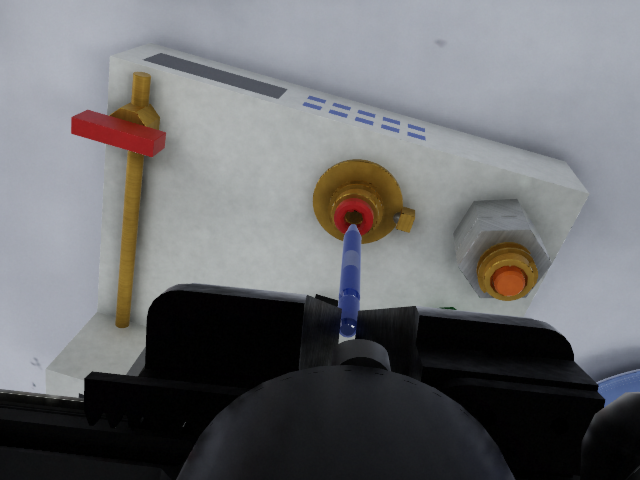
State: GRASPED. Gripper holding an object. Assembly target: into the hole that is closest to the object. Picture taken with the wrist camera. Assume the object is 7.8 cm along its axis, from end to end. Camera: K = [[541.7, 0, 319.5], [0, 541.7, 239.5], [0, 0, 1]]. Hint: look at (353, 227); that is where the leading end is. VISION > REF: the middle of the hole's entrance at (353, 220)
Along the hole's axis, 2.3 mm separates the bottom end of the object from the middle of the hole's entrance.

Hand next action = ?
Tilt the object's rear end 4° to the left, pivoting on its leading end. Move the object 2 mm toward the viewer. Then guide it straight in.
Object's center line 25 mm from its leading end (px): (351, 253)
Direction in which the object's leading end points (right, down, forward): [0.08, -0.46, 0.89]
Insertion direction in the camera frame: [0.15, -0.46, 0.88]
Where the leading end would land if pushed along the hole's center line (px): (353, 225)
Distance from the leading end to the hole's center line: 2 mm
